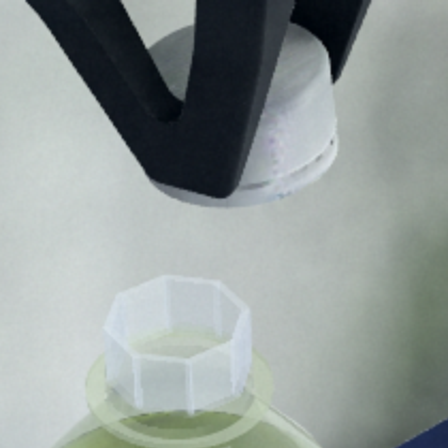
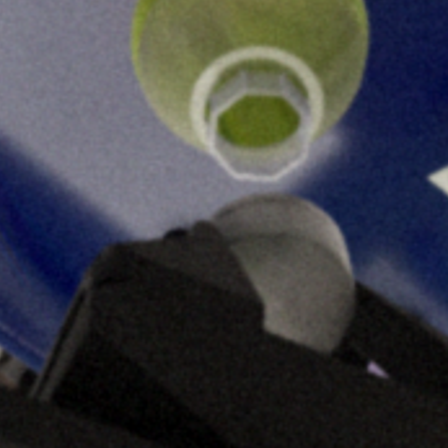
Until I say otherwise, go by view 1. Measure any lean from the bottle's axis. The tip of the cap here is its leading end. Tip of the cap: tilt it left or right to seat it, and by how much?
Left by 4°

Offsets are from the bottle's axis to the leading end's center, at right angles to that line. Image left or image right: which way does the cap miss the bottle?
Image right

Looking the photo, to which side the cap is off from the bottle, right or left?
Right

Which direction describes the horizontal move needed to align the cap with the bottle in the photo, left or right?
Left

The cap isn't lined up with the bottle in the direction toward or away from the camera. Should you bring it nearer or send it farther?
Farther

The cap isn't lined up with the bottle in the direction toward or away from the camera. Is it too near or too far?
Too near
